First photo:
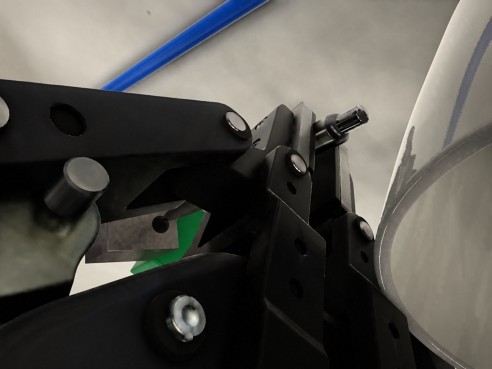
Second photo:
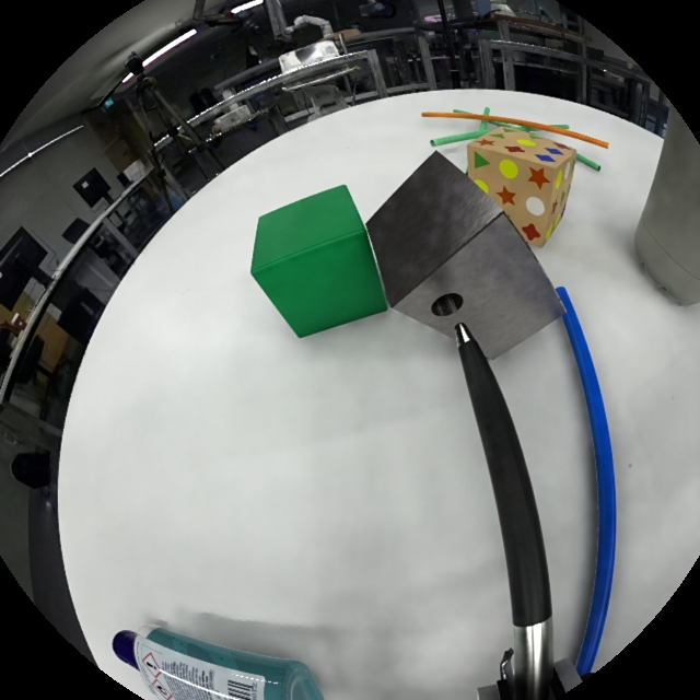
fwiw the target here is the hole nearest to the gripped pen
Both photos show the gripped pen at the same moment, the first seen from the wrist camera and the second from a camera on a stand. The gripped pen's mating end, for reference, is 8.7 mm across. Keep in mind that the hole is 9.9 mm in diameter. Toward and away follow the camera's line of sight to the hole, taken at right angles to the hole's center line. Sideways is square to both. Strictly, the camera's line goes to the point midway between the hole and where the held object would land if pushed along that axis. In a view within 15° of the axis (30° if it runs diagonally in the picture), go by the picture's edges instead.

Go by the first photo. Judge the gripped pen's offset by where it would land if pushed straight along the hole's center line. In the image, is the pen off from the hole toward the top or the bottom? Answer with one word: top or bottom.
top
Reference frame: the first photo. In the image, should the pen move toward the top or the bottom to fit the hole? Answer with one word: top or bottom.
bottom
